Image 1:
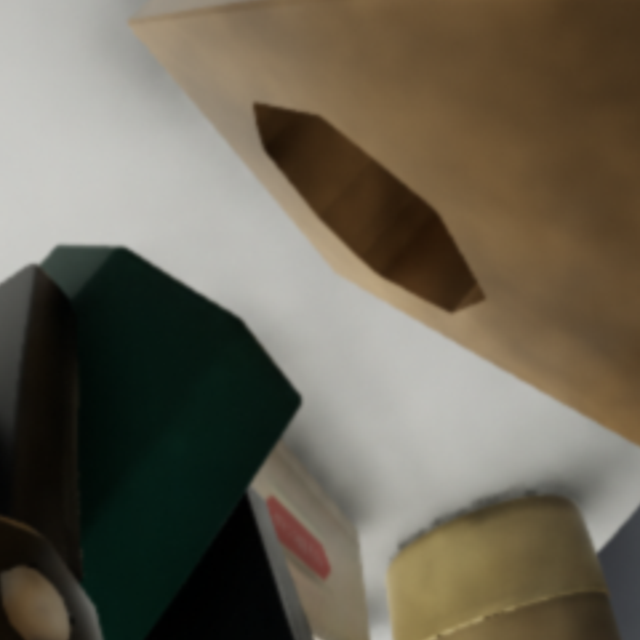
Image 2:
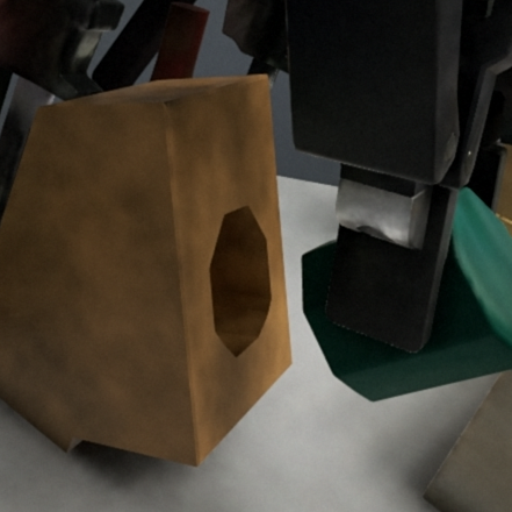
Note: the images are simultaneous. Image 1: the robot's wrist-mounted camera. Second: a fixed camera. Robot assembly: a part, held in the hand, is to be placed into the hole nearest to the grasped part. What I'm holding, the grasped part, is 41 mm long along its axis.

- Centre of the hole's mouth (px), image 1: (364, 218)
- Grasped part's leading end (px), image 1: (179, 340)
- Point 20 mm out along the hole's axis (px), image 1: (260, 327)
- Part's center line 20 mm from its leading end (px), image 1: (90, 456)
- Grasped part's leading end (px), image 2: (346, 318)
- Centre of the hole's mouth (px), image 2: (243, 279)
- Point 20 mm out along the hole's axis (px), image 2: (313, 285)
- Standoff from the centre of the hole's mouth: 28.9 mm
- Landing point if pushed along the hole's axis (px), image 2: (241, 306)
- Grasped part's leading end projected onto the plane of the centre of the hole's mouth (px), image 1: (325, 192)

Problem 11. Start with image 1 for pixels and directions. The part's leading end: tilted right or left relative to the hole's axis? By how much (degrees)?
Left, 9°

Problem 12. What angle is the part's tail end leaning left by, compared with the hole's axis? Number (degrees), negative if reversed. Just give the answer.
-9

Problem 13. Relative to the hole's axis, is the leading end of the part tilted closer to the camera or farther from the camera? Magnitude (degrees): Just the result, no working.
Farther, 23°

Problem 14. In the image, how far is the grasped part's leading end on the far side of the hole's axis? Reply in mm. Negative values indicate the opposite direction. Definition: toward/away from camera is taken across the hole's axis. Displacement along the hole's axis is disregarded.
4.1
